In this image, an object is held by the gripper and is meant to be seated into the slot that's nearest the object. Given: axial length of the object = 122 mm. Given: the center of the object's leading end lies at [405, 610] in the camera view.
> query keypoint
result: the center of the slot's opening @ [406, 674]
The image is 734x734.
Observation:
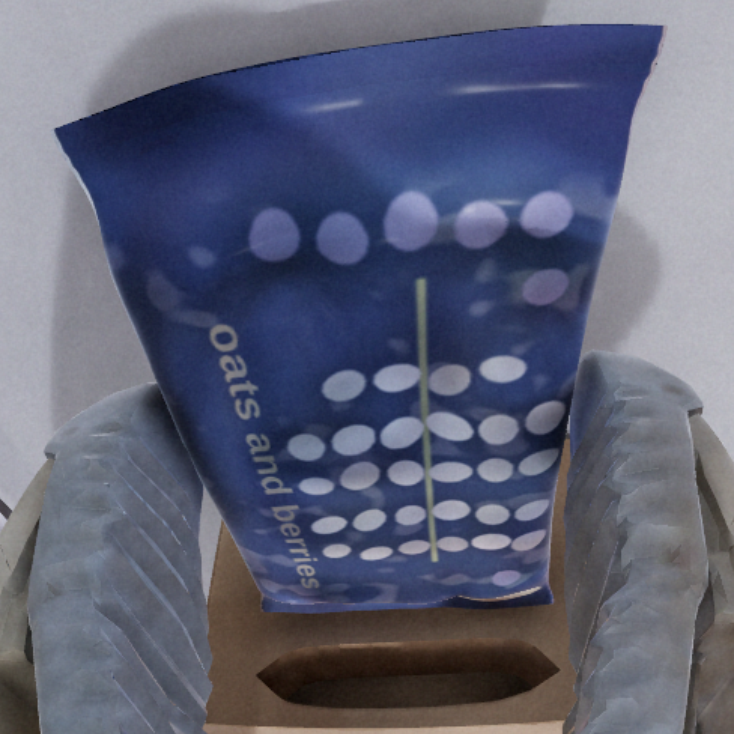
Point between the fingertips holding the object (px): [377, 394]
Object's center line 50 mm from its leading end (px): [386, 478]
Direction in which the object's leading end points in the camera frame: [0.05, 0.63, 0.77]
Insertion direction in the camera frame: [0.04, 0.64, 0.77]
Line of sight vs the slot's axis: 21.1°
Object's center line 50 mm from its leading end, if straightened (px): [389, 476]
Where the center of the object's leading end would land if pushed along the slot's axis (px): [406, 614]
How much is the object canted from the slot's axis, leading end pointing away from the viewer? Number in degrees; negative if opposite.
0.4
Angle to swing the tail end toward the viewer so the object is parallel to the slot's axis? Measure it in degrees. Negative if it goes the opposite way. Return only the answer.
-0.4
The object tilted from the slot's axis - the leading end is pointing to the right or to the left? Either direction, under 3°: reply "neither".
neither
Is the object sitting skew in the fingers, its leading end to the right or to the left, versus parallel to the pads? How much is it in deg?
Right, 0.4°
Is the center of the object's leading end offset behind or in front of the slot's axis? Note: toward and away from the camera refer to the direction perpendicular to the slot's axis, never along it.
Behind
